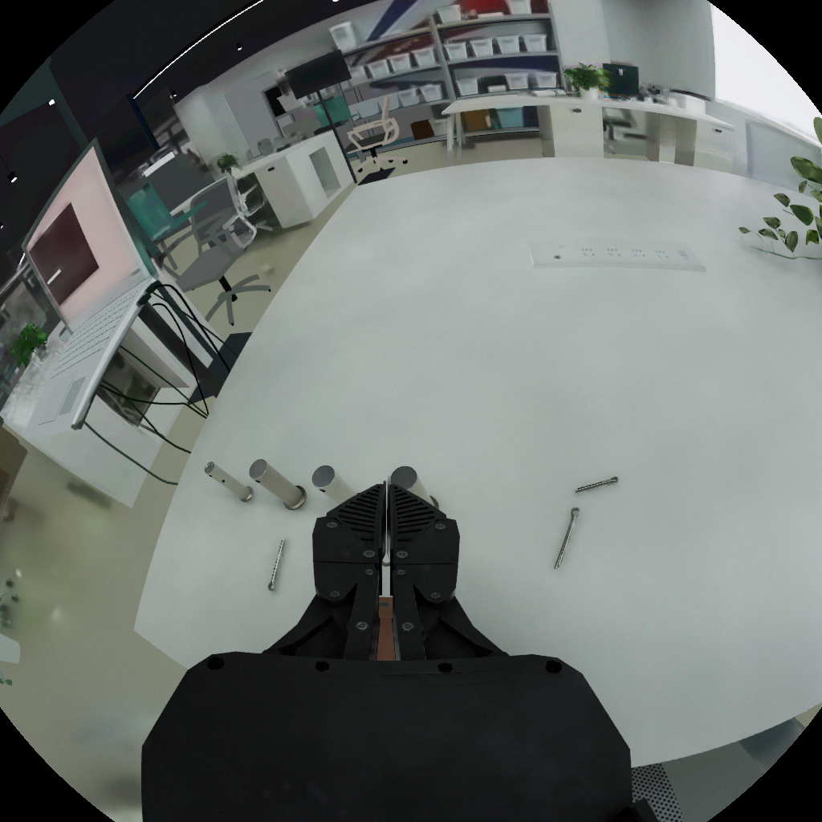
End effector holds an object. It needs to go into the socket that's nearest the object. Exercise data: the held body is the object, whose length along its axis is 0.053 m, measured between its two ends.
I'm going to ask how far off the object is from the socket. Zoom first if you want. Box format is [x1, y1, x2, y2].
[340, 490, 460, 610]
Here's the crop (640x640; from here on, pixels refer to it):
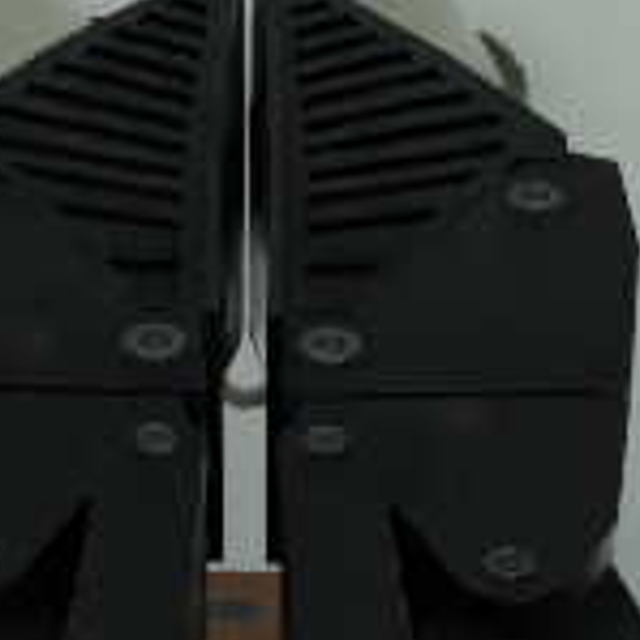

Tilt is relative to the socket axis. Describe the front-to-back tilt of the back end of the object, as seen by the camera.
Leaning away from the camera

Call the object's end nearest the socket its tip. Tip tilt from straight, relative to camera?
3° toward the camera.

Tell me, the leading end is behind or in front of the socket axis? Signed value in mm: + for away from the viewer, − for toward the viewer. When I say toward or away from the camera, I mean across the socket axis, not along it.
-1

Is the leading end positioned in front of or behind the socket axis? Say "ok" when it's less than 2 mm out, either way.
ok
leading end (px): [246, 408]
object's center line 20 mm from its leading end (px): [246, 232]
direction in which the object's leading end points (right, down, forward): [-0.01, 0.98, -0.18]

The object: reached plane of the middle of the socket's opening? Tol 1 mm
no
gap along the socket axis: 25 mm
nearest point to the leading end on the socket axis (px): [220, 406]
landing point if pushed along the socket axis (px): [246, 611]
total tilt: 3°
